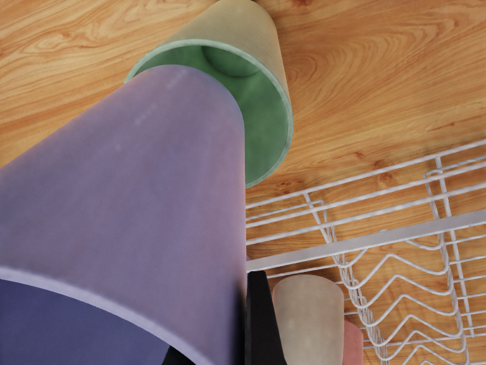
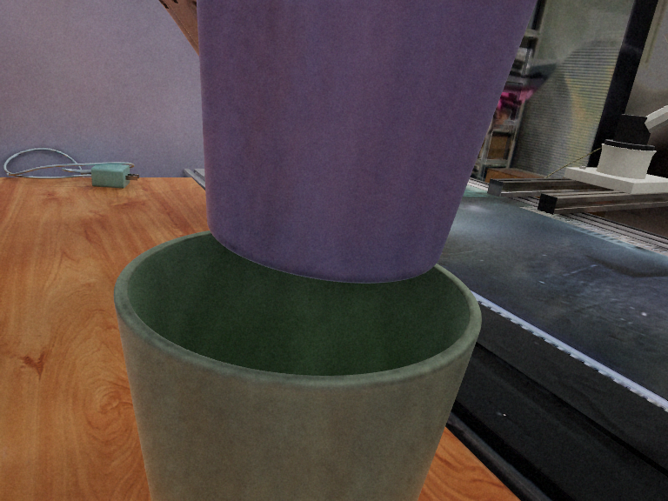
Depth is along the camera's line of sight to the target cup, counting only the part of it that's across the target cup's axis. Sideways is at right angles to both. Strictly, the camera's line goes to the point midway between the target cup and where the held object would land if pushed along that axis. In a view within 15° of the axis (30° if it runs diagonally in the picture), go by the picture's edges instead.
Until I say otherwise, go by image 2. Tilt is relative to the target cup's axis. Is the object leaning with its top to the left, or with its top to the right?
Top to the right

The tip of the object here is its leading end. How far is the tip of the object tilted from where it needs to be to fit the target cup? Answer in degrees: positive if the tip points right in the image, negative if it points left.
-3°

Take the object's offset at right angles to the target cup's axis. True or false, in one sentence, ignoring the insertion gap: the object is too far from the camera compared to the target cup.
True, it is too far from the camera.

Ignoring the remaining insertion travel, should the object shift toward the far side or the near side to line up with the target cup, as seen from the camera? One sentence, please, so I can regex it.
It should shift toward the near side.

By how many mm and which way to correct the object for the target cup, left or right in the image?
4.2 mm left
